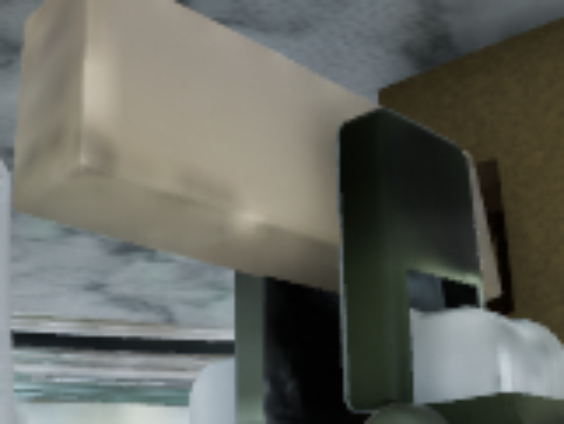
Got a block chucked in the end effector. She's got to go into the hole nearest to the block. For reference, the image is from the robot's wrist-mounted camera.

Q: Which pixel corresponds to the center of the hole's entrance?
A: (464, 242)
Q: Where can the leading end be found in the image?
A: (453, 236)
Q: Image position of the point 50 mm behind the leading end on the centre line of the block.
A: (224, 150)
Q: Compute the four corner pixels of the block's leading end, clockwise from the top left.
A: (406, 183), (473, 151), (504, 295), (431, 322)
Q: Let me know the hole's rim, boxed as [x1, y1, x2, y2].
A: [419, 154, 514, 329]
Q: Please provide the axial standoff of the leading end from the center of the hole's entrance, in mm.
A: 1.5 mm
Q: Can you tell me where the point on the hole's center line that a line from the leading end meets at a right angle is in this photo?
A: (460, 240)
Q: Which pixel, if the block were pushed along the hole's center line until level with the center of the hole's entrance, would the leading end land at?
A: (457, 238)
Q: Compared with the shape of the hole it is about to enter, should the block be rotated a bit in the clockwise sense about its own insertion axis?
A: Yes
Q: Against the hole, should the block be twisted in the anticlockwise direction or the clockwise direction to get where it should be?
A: clockwise
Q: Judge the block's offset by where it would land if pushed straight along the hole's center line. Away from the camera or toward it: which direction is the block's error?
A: Away from the camera.
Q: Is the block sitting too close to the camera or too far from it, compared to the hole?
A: Too far
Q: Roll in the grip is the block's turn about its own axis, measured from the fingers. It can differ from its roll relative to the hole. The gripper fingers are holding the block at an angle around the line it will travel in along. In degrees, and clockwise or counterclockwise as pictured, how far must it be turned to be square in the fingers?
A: 6 degrees, clockwise
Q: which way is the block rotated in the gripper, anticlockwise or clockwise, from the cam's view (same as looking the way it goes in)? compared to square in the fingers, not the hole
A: anticlockwise
